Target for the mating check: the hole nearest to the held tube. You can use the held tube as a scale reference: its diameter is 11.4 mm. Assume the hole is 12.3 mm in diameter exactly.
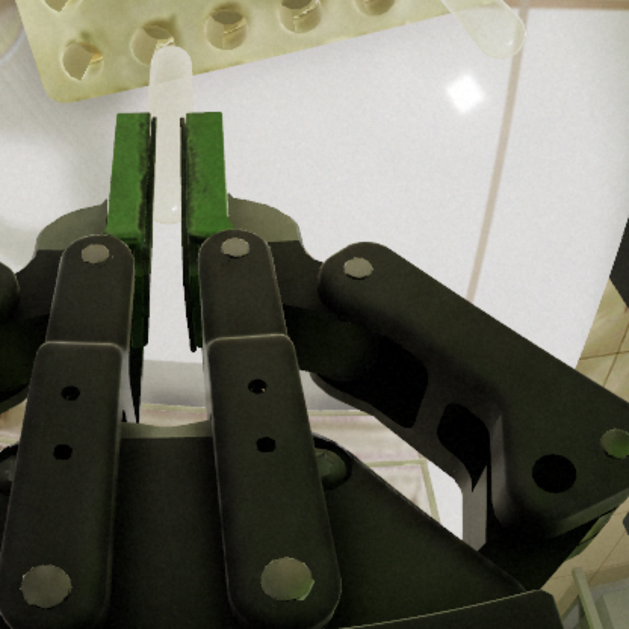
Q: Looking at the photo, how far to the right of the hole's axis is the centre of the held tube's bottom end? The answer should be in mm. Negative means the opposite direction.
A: 6.1
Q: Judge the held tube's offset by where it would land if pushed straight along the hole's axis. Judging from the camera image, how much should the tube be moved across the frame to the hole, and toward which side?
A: 6.1 mm toward the left
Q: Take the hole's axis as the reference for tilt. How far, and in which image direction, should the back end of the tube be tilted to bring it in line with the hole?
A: 4° to the left
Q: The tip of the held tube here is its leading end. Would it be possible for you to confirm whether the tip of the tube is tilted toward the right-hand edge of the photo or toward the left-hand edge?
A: It is tilted toward the left-hand edge.
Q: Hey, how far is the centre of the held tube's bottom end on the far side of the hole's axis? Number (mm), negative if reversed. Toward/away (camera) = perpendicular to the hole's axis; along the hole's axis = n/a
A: 2.5
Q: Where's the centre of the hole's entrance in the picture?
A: [153, 46]
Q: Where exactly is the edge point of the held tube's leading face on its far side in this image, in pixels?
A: [166, 82]
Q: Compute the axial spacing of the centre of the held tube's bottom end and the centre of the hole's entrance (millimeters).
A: 3.4 mm
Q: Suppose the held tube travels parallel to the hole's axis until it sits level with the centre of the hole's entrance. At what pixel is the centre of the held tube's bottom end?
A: [172, 59]
